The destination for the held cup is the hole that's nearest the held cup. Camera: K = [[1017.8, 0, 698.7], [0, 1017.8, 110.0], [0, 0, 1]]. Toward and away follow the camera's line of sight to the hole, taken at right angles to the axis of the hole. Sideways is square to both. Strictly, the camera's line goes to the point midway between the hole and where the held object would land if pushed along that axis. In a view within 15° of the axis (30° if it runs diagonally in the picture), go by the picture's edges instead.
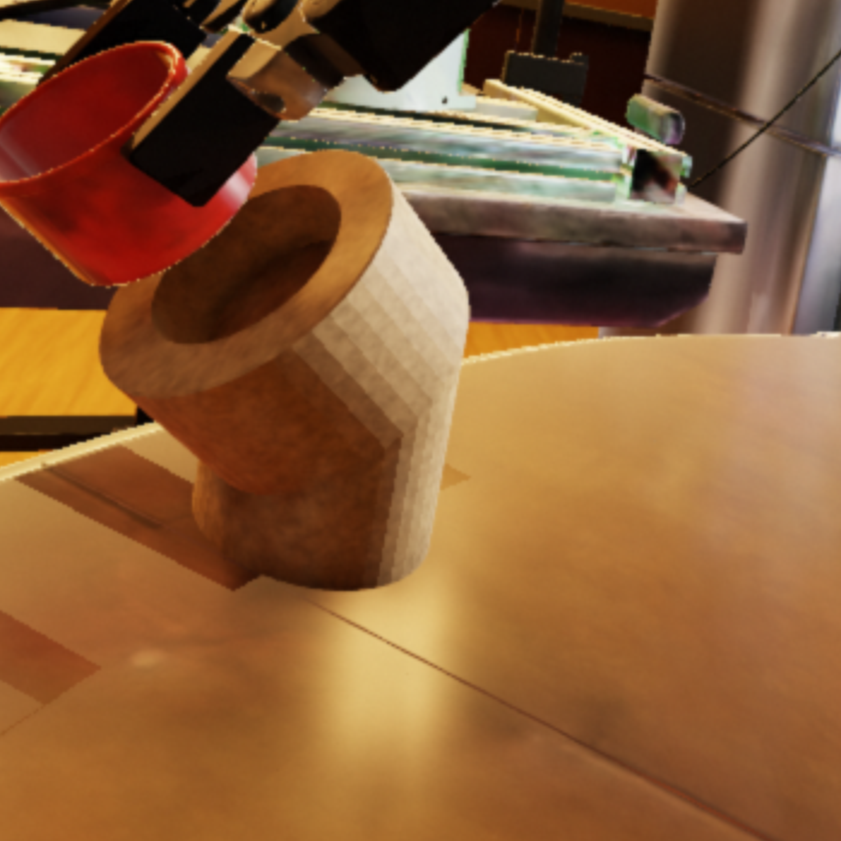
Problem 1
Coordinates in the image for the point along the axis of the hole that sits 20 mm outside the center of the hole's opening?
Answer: (198, 204)
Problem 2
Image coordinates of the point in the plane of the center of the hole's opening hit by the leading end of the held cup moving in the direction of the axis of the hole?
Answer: (193, 238)
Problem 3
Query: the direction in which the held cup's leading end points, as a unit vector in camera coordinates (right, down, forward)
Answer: [0.29, 0.73, 0.62]
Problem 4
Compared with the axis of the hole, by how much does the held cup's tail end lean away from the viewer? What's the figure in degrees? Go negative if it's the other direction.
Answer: -1
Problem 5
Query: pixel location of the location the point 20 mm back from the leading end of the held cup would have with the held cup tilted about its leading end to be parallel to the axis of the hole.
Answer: (116, 155)
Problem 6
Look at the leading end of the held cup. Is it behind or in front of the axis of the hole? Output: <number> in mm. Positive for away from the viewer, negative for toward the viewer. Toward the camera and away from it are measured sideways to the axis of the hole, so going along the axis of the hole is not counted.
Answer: 24.6
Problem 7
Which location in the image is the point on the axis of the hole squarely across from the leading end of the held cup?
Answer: (221, 230)
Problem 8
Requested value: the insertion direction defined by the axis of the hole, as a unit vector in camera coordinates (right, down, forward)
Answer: [0.31, 0.73, 0.61]
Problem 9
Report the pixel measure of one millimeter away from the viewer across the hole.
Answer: 2.1
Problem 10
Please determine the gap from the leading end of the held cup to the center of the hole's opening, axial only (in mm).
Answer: 10.7
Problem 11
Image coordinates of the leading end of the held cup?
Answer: (167, 210)
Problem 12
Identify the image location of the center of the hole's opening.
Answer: (246, 259)
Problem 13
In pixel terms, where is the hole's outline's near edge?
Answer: (286, 301)
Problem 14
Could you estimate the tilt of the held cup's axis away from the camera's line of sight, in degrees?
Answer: 62
